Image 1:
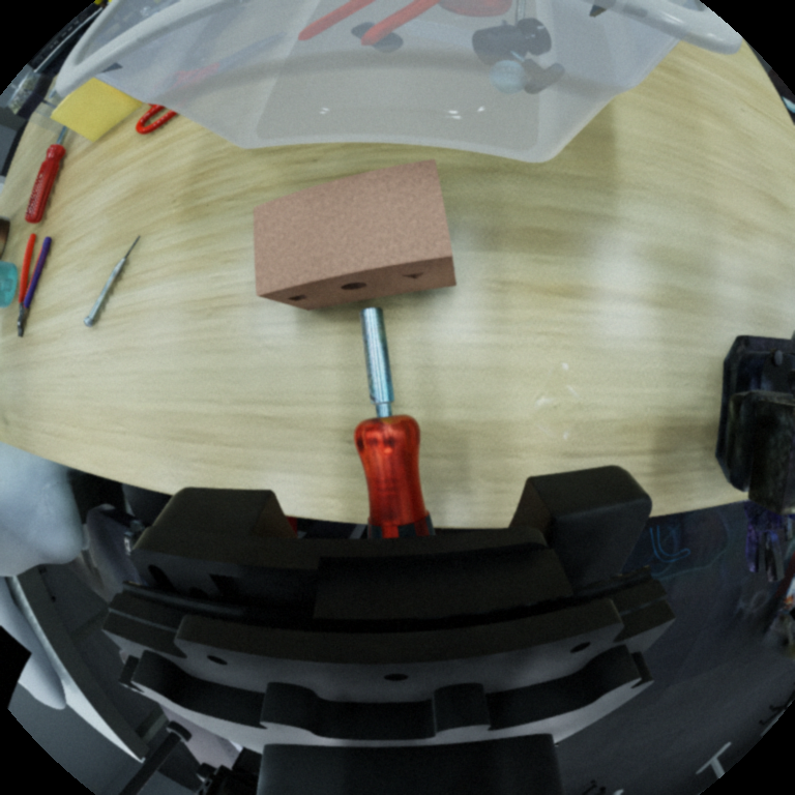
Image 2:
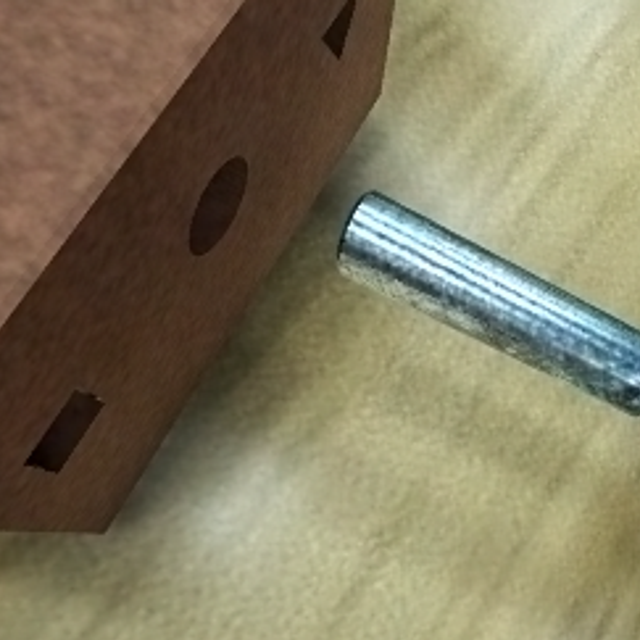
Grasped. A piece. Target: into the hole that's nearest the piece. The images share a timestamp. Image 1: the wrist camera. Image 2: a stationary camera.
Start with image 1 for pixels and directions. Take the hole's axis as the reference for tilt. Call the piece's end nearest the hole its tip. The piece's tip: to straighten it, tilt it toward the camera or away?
Toward, by 6°.
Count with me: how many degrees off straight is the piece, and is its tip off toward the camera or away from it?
6 degrees, away from the camera.
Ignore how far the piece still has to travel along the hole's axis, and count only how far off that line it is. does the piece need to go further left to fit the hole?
yes
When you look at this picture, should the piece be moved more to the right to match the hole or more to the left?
left
